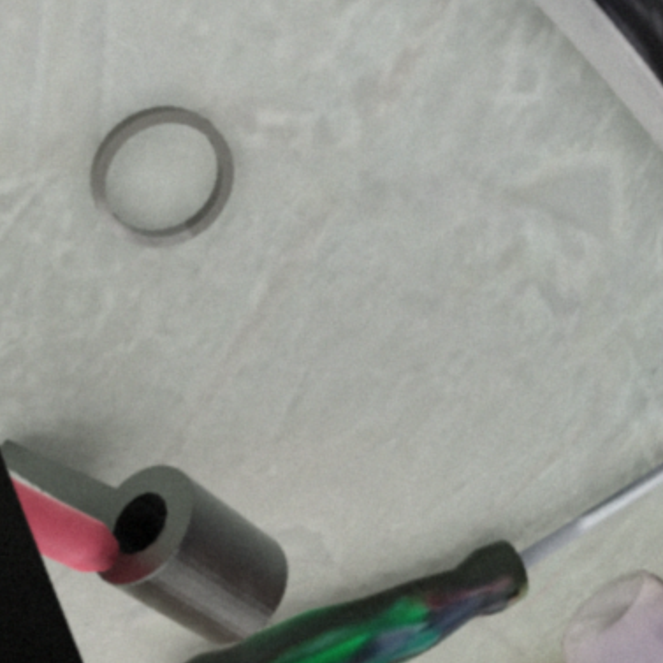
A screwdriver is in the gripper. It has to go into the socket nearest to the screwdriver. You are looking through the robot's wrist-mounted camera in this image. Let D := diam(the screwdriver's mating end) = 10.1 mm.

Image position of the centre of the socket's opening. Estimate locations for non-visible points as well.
(139, 523)
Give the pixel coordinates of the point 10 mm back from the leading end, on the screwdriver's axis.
(68, 535)
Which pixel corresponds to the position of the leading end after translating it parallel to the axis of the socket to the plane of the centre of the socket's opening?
(107, 556)
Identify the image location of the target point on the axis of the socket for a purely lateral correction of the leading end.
(136, 521)
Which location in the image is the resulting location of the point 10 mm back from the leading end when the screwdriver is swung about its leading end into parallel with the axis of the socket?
(67, 530)
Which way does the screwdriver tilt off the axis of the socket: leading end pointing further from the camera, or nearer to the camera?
further
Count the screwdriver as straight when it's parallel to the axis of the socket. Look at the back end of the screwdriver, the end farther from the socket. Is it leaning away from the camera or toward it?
Toward it
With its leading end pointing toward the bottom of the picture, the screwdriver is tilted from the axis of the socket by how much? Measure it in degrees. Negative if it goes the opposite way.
-4
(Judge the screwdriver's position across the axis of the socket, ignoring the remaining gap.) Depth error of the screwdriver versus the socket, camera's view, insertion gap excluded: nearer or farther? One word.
farther
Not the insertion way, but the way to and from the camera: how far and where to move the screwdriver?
2.3 mm closer to the camera
